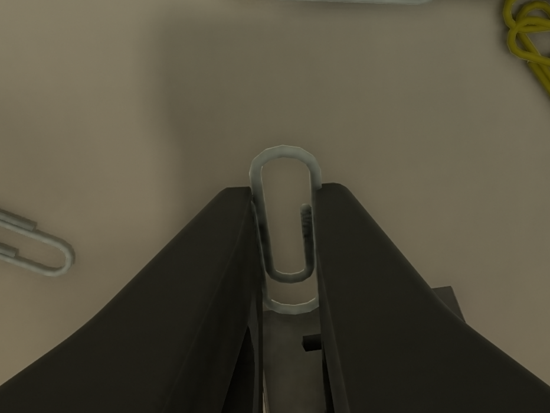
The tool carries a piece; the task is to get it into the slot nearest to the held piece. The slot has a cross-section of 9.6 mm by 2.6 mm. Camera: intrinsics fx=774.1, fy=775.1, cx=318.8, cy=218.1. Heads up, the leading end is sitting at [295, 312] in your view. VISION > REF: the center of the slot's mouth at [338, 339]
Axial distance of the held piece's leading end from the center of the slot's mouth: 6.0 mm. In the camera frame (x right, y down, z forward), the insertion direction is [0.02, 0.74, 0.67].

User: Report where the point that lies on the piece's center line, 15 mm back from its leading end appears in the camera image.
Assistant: [286, 239]

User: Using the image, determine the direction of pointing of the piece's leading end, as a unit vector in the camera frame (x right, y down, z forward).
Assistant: [0.04, 0.62, 0.79]

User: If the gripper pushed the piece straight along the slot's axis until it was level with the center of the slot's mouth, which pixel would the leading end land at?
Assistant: [296, 343]

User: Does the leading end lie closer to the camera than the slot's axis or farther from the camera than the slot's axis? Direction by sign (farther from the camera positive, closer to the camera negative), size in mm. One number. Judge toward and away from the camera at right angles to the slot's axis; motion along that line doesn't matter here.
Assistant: 0

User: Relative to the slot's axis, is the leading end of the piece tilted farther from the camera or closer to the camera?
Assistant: Farther

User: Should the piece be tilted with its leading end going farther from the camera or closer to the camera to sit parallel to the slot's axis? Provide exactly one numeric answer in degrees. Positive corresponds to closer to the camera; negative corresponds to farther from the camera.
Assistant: +9

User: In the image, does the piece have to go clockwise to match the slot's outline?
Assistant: No.

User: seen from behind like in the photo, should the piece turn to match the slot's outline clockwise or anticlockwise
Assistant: anticlockwise

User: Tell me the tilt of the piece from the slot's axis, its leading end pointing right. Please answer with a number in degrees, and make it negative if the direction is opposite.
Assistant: +1

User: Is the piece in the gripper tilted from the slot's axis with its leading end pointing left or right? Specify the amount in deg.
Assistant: 1° right
